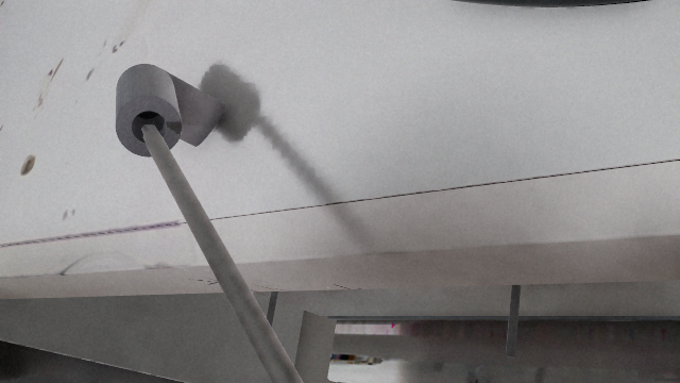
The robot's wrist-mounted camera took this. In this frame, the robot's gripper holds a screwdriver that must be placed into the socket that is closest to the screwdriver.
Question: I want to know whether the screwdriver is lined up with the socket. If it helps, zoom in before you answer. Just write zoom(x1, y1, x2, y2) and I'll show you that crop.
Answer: zoom(70, 70, 200, 200)
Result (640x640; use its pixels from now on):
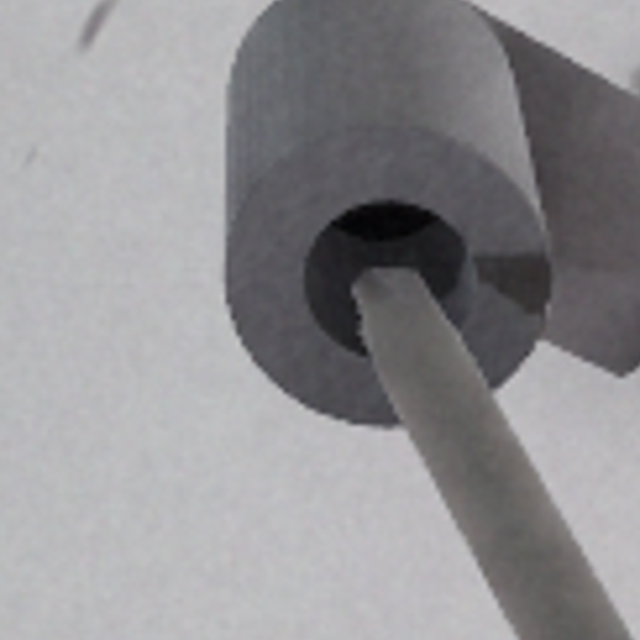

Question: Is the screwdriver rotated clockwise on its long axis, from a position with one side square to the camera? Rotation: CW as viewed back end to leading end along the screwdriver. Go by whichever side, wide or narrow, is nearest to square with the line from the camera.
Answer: yes

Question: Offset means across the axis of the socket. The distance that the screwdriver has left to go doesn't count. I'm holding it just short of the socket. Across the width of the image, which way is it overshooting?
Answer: To the left.

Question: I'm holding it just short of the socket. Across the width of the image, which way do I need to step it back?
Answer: To the right.

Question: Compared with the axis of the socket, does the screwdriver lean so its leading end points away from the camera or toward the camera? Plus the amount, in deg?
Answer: toward, 8°

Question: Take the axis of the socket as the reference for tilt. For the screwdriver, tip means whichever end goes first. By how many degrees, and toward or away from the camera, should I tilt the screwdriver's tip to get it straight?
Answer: 8 degrees, away from the camera.

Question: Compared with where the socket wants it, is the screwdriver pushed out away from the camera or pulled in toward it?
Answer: Pulled in

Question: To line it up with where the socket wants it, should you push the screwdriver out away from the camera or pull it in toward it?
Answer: Push out

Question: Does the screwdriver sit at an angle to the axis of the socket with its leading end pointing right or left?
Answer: left

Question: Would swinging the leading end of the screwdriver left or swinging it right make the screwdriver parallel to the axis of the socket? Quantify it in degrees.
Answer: right, 11°
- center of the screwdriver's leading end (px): (371, 271)
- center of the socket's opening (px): (390, 281)
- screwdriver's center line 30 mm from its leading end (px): (516, 534)
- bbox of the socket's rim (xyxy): [303, 201, 475, 360]
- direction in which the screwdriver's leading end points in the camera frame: [-0.43, -0.50, 0.75]
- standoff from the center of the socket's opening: 5.7 mm
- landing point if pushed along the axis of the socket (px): (369, 239)
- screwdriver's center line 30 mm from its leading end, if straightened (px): (388, 470)
